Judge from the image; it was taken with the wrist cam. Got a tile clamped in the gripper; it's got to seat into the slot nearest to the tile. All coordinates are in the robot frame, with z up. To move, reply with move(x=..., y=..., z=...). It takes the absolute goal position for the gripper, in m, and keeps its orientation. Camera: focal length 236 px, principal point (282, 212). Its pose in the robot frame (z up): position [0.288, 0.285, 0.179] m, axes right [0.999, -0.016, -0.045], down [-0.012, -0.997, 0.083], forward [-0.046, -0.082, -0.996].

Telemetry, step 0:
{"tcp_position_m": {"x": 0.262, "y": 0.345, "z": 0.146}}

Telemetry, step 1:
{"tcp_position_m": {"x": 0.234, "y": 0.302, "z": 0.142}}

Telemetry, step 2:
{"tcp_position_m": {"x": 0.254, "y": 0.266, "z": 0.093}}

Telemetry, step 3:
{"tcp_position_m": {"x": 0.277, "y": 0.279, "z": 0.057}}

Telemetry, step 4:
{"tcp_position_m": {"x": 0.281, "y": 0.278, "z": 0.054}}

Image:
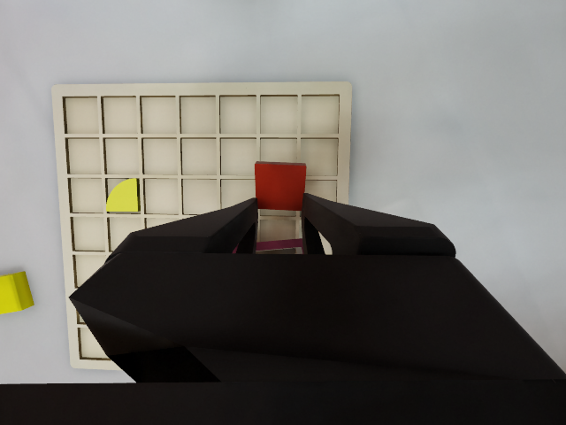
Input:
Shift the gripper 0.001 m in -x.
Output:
move(x=0.280, y=0.278, z=0.054)

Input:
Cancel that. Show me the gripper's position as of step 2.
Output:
{"x": 0.254, "y": 0.266, "z": 0.093}

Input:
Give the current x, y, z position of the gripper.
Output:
{"x": 0.281, "y": 0.278, "z": 0.054}
